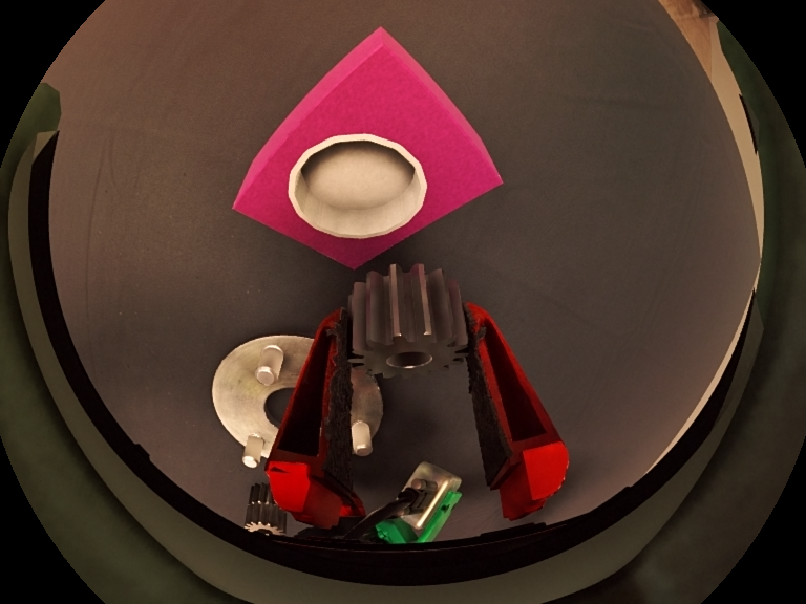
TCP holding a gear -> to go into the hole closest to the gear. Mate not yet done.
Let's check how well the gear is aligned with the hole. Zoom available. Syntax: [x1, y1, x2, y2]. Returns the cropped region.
[180, 70, 520, 410]
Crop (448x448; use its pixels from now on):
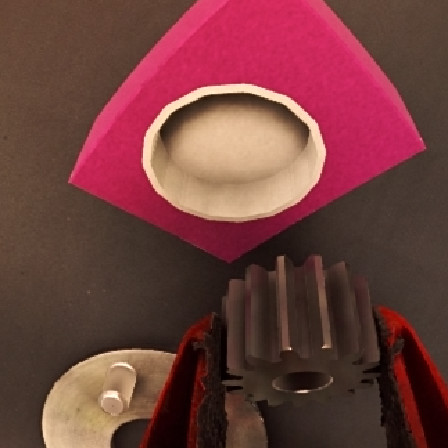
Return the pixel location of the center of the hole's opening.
[233, 163]
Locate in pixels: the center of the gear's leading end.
[296, 299]
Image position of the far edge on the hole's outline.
[239, 217]
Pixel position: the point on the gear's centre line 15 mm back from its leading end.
[299, 346]
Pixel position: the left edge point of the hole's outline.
[152, 170]
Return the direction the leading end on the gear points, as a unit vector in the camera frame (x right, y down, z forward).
[-0.06, -0.85, 0.53]
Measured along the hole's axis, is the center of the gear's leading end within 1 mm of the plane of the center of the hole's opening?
No
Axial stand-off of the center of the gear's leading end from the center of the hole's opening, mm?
28.4 mm
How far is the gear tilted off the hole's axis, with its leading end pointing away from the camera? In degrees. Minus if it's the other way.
4
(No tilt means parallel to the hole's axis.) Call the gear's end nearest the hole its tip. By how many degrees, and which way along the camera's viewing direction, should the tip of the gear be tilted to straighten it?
4° toward the camera
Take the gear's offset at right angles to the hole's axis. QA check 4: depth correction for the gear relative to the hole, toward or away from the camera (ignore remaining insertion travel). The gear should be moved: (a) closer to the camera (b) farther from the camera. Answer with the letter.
a
